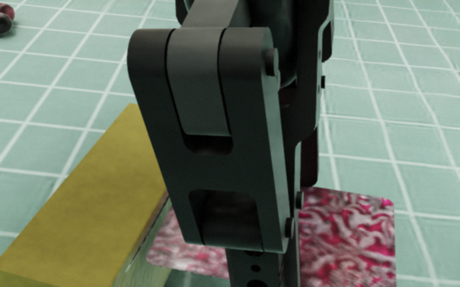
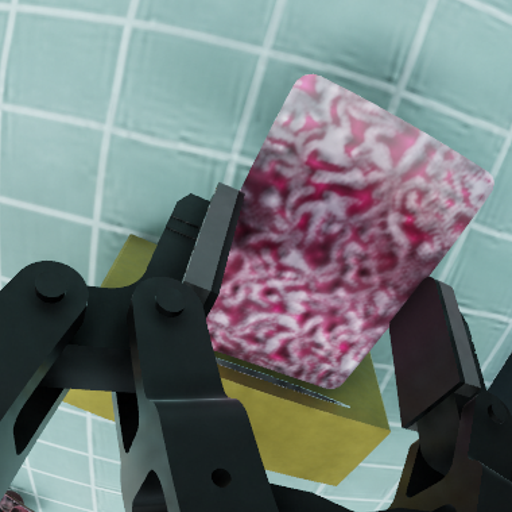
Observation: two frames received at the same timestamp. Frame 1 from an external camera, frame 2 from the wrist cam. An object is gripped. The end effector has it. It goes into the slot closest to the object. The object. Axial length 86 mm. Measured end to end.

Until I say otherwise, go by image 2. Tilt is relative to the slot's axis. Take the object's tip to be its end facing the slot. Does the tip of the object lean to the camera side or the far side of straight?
It leans to the far side, by 4°.

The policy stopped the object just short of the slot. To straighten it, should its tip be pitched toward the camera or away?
Its tip should be pitched toward the camera.

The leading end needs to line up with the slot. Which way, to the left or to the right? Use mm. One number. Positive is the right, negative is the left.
3.4

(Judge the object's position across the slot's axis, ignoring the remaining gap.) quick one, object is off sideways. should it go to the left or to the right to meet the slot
to the right

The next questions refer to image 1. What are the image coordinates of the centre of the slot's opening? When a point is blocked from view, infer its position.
(160, 211)

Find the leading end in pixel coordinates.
(168, 210)

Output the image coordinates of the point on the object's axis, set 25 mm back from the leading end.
(230, 221)

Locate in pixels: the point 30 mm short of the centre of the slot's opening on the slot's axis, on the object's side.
(235, 229)

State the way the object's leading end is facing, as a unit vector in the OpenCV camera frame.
[-0.97, -0.14, 0.18]

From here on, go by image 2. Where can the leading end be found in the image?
(257, 365)

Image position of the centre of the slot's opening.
(263, 376)

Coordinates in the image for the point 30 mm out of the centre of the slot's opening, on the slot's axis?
(308, 308)

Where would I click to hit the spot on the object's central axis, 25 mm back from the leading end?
(292, 311)

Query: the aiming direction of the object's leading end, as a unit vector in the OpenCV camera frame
[-0.47, 0.75, 0.47]

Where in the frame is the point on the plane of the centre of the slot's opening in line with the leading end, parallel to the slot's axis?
(255, 370)

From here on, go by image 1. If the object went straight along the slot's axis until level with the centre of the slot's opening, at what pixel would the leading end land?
(163, 209)

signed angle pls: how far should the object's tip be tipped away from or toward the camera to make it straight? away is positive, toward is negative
-2°

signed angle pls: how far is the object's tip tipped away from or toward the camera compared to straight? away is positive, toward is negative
+2°

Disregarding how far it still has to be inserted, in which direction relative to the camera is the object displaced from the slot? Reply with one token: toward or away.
away
